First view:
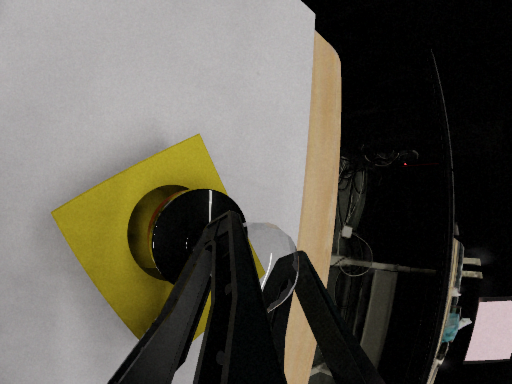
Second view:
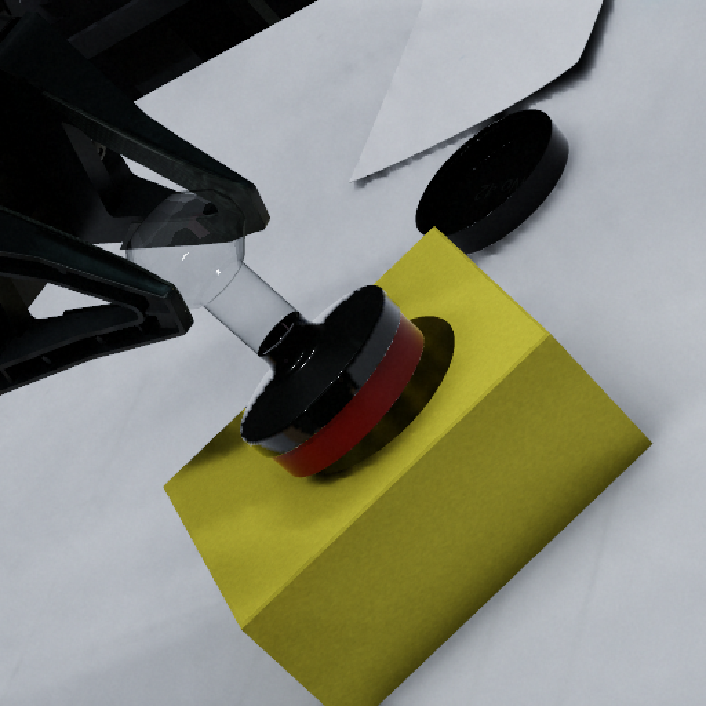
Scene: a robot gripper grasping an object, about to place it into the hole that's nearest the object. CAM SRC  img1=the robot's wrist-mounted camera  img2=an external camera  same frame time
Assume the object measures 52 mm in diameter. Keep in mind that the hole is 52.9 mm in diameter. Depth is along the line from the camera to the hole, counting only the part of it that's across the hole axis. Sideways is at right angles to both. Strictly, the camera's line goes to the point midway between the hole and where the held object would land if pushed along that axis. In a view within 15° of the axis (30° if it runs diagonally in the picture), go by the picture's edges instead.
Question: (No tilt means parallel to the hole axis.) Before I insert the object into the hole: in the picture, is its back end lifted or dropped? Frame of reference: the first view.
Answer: Dropped
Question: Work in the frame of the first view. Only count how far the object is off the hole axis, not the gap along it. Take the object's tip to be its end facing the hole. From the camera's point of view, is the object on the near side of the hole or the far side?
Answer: The far side.
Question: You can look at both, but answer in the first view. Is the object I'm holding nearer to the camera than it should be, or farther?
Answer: It's farther than it should be.
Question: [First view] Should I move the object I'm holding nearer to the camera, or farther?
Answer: I should move it nearer.
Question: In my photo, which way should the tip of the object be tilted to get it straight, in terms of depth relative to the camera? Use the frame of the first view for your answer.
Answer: Toward the camera
